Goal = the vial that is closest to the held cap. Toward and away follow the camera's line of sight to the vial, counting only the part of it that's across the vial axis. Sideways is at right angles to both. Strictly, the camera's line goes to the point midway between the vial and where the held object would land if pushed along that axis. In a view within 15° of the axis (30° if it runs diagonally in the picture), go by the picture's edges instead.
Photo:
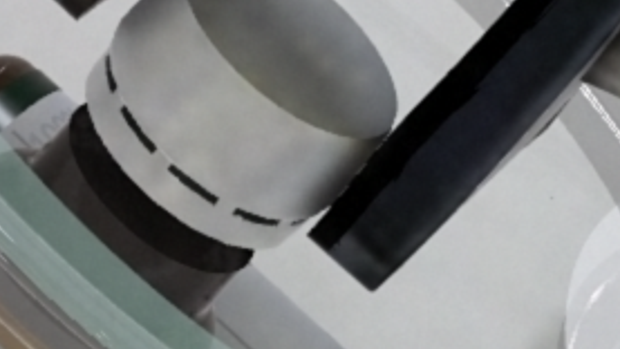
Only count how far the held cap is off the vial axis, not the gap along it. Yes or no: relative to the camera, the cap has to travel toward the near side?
Yes
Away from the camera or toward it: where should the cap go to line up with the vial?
Toward it
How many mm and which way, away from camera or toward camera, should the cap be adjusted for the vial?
1.6 mm toward the camera.
